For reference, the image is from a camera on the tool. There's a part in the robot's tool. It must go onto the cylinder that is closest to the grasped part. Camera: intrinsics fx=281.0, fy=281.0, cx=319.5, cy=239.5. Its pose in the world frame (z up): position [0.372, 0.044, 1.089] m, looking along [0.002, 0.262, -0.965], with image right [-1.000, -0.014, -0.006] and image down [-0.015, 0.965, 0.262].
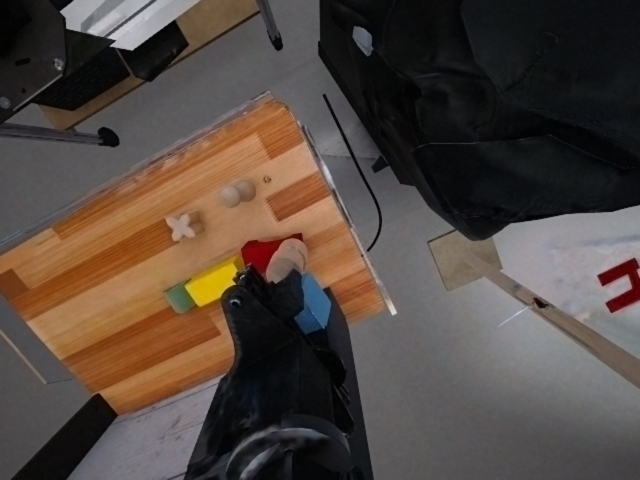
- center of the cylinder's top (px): (283, 274)
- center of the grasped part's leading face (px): (303, 294)
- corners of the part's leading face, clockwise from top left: (276, 285), (308, 270), (331, 302), (298, 316)
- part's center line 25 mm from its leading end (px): (295, 316)
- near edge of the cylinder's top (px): (287, 258)
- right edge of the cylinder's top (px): (301, 278)
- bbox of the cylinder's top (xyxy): [266, 257, 301, 290]
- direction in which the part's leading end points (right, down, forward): [0.16, -0.41, 0.90]
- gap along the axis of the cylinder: 24.2 mm
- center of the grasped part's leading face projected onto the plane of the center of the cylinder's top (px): (305, 280)
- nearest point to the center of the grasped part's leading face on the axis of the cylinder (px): (279, 287)
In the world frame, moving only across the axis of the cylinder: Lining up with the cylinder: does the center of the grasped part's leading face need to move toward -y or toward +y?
-y
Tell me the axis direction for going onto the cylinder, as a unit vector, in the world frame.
[0.00, 0.00, -1.00]
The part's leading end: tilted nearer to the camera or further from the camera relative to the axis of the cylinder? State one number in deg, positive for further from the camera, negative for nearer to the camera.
-11
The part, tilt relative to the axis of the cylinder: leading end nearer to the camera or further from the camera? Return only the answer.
nearer
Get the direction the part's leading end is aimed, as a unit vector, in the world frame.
[-0.16, -0.16, -0.97]
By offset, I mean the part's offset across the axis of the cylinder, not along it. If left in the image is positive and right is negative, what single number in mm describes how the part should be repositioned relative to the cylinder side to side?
+18.1 mm
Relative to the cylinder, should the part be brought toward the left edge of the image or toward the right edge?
It should be brought toward the left edge.
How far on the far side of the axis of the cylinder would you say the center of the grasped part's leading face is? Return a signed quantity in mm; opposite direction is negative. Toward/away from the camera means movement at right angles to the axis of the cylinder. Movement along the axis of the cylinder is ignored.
0.8
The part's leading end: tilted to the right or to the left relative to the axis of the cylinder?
right
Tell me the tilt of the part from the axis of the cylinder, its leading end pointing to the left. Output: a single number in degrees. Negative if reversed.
-7
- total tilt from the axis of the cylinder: 13°
